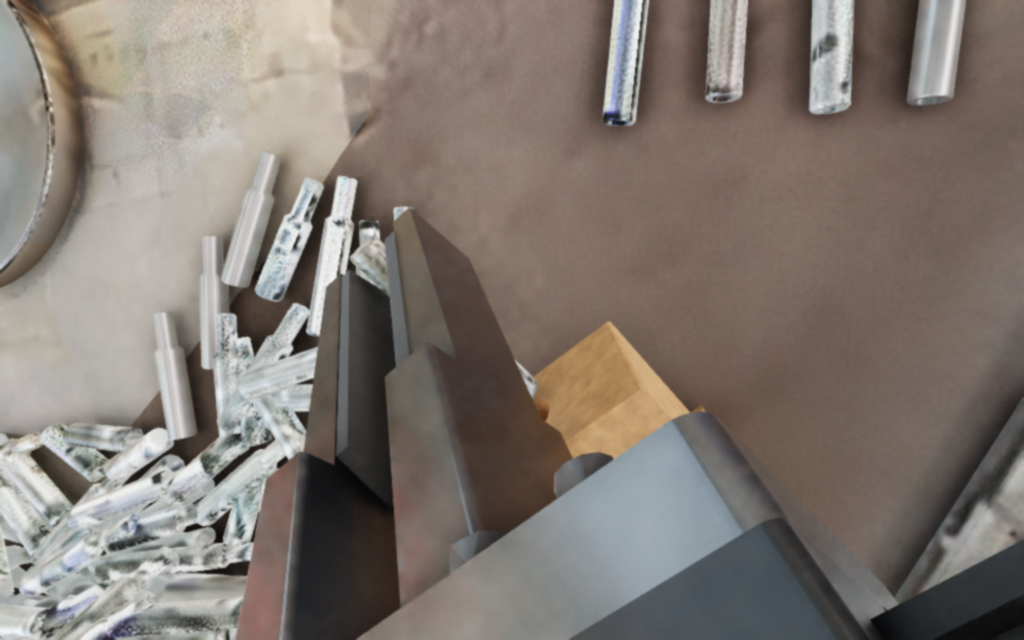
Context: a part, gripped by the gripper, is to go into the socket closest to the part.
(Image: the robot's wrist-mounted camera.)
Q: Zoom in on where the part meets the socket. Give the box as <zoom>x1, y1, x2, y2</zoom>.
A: <zoom>470, 340, 590, 460</zoom>
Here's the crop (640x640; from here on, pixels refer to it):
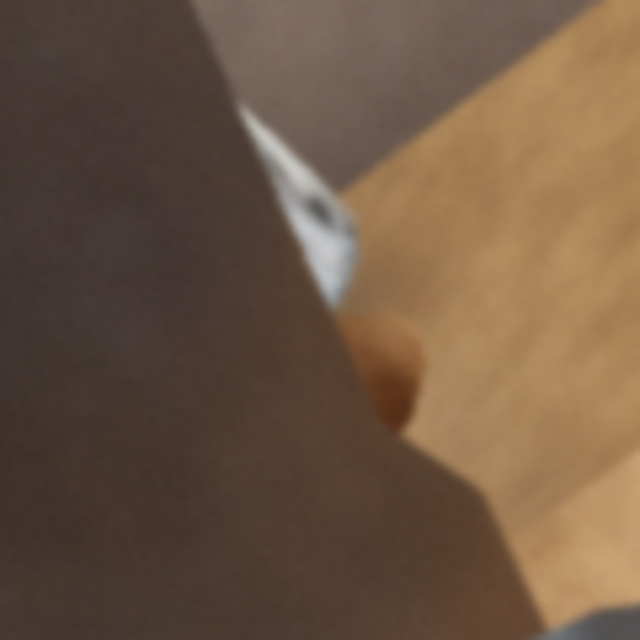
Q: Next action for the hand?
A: Tilt the part's tail end 6 degrees closer to the camera, pivoting on its leading end. Shift the part 2.1 mm down in the image and 5.5 mm closer to the camera. Then slide it straight in.
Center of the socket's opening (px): (315, 423)
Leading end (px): (276, 307)
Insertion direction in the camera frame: [0.64, 0.65, 0.40]
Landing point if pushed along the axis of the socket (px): (296, 326)
